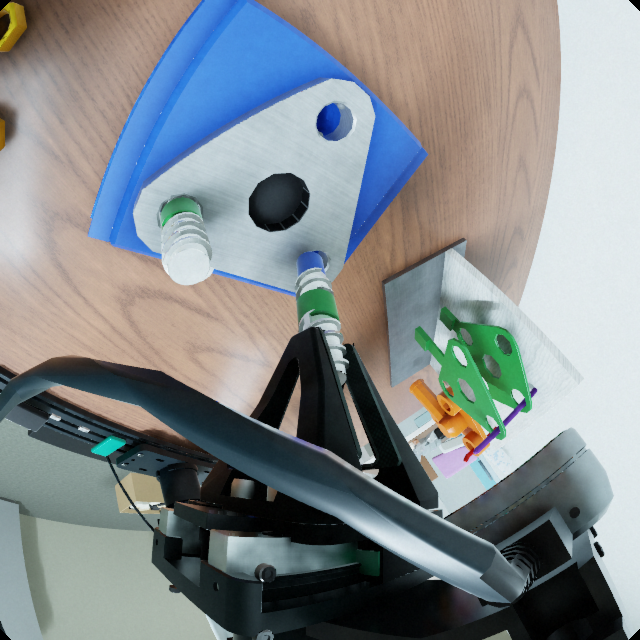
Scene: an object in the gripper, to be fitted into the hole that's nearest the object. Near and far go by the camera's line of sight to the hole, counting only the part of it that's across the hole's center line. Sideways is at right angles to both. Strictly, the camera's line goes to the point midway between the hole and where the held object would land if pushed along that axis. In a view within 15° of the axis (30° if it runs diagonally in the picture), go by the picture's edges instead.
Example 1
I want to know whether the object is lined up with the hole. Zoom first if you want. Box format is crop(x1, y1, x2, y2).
crop(260, 190, 390, 320)
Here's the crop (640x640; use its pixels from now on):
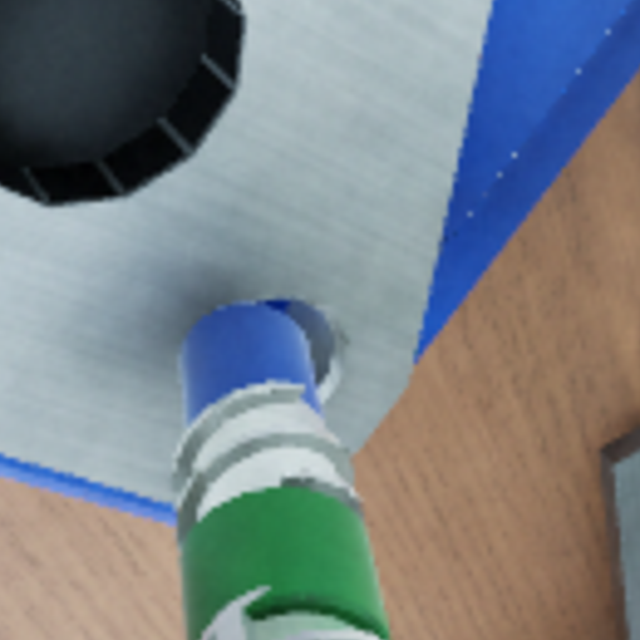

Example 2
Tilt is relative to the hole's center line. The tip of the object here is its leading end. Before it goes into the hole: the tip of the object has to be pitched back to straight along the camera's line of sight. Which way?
Toward the lens

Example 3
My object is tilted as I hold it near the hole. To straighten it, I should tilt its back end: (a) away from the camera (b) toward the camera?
a

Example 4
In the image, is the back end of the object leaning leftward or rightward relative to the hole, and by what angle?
Leftward, 16°

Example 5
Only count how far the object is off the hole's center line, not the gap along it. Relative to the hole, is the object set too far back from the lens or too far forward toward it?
Too far forward toward the lens, 10.1 mm.

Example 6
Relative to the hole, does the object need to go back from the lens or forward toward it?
Back from the lens, 10.1 mm.

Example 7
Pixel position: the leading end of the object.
[242, 344]

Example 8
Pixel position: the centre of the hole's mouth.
[265, 371]

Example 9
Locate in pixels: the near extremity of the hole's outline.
[226, 319]

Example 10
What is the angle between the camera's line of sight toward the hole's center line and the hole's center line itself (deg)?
44

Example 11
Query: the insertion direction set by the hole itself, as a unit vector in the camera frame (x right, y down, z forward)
[-0.43, -0.67, 0.61]

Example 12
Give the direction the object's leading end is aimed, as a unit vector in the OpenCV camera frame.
[-0.11, -0.72, 0.69]

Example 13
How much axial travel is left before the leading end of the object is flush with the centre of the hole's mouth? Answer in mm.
4.1 mm

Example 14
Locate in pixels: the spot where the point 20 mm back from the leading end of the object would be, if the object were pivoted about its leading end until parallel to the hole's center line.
[312, 438]

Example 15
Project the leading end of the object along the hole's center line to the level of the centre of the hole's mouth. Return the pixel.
[228, 326]

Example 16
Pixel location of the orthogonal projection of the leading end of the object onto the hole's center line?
[279, 389]

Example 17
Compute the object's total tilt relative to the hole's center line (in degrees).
19
